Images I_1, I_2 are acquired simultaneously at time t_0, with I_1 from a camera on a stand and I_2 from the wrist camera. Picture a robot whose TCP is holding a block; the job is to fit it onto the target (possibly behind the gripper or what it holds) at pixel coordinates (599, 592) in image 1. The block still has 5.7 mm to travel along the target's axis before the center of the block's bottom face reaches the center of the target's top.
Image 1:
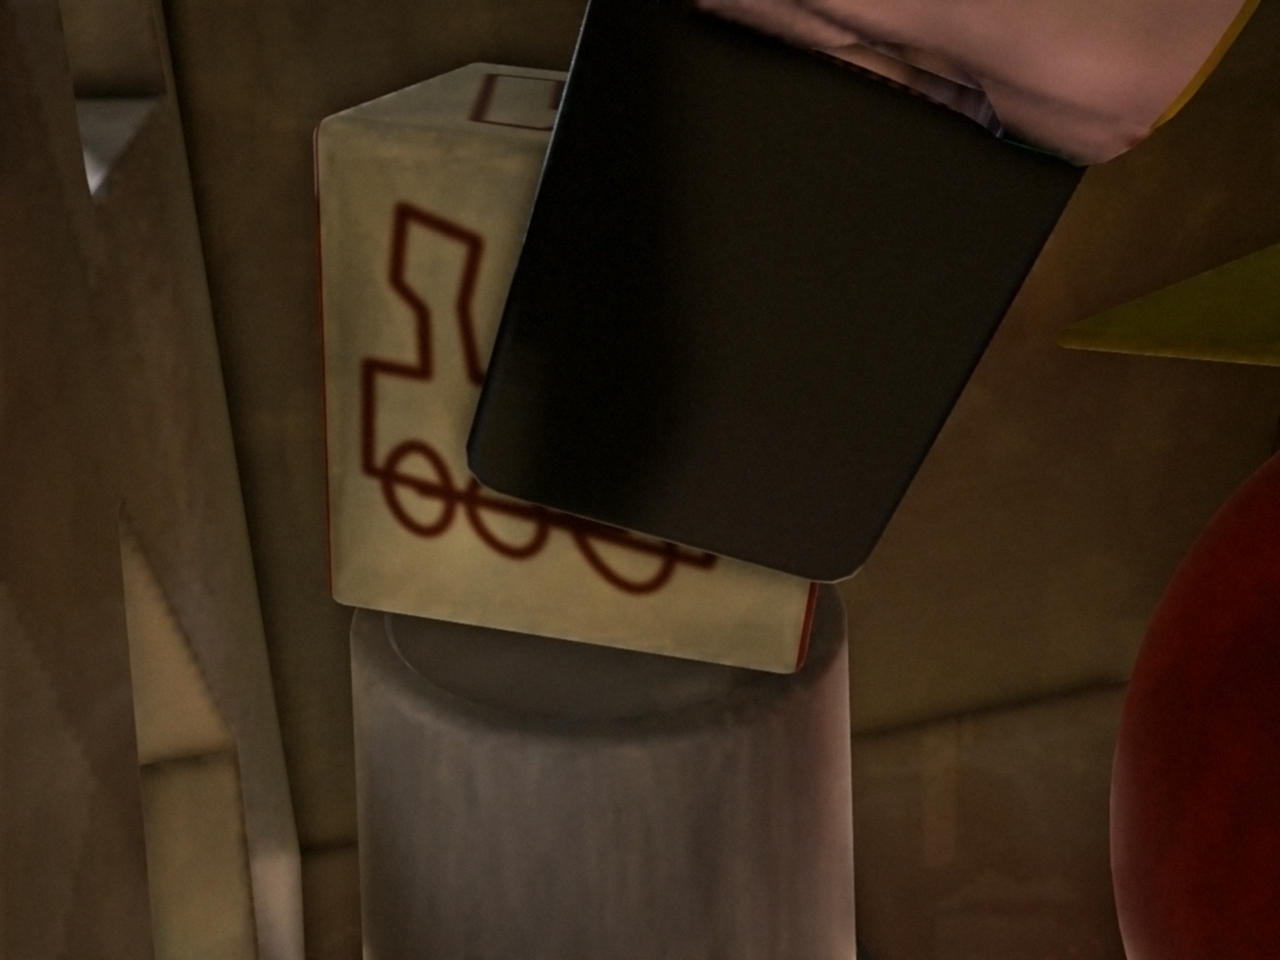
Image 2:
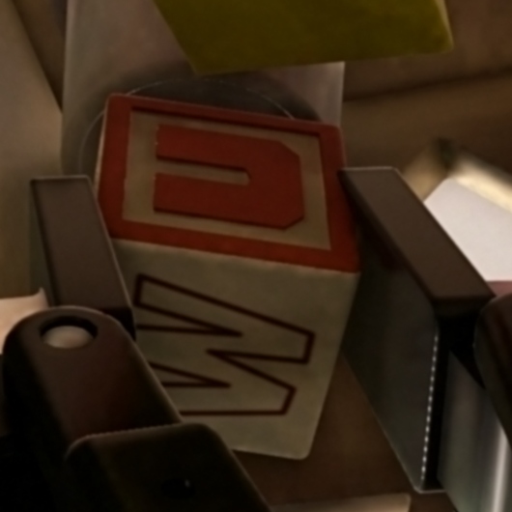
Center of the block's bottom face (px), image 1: [601, 534]
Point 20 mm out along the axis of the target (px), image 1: [592, 339]
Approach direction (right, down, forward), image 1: [0.01, 0.91, 0.41]
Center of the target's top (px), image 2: [195, 173]
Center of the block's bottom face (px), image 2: [205, 200]
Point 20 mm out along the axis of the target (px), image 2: [189, 277]
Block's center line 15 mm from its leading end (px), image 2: [205, 271]
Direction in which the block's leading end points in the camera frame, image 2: [0.12, -0.54, 0.83]
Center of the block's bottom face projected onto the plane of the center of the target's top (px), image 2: [207, 172]
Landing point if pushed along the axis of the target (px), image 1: [603, 602]

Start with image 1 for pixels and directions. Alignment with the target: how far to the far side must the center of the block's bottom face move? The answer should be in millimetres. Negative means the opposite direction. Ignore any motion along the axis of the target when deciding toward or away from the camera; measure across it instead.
2

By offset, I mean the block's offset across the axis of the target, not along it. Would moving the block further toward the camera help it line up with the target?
No

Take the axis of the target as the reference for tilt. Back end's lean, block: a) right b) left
a

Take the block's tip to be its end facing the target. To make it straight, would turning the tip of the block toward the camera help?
Yes

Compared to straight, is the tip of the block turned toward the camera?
No
